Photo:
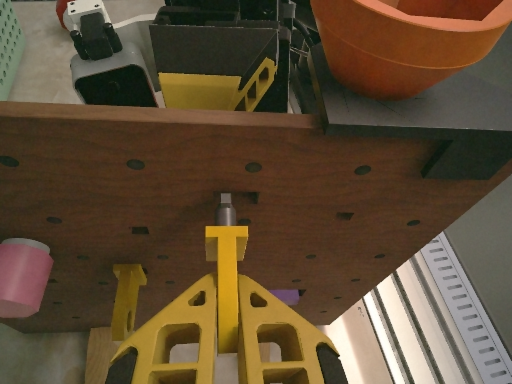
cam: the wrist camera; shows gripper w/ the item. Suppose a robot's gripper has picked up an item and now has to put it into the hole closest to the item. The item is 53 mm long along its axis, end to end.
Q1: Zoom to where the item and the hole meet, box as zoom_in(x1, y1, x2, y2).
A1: zoom_in(100, 140, 310, 350)
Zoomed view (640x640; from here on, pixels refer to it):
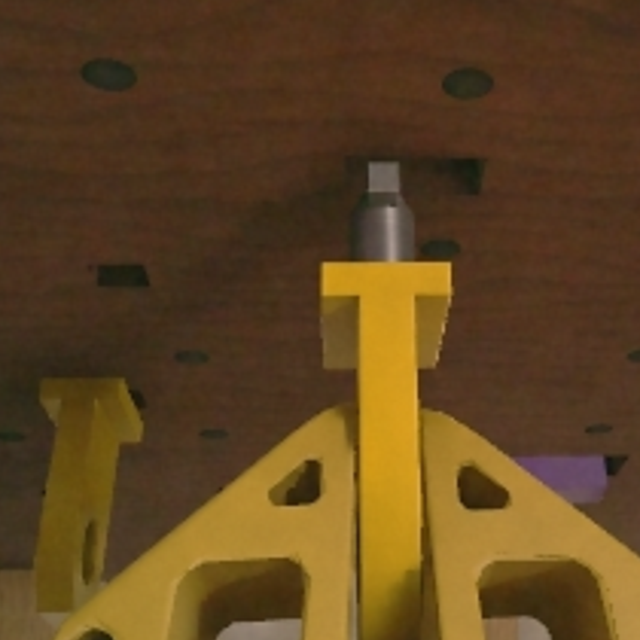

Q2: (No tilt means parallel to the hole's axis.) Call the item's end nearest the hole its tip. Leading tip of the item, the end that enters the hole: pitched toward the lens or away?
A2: Toward the lens

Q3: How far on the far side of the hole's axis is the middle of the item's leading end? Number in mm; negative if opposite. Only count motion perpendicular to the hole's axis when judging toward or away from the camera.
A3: -3.4

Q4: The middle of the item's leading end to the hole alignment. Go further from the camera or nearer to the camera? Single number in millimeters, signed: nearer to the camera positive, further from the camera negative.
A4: -3.4

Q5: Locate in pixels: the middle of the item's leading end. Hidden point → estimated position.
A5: (381, 192)

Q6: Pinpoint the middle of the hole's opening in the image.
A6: (414, 175)

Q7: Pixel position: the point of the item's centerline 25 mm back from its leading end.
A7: (384, 387)

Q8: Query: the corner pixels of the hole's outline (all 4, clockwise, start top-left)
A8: (345, 155), (486, 158), (478, 194), (345, 192)

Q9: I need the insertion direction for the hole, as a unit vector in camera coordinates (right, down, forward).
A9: [-0.05, -0.84, 0.54]

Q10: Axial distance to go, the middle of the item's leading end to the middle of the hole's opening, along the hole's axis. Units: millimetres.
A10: 4.6 mm

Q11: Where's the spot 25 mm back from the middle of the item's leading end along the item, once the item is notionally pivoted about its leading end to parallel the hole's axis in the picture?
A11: (381, 383)

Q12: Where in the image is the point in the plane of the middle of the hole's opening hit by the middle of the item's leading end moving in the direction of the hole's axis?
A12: (381, 161)
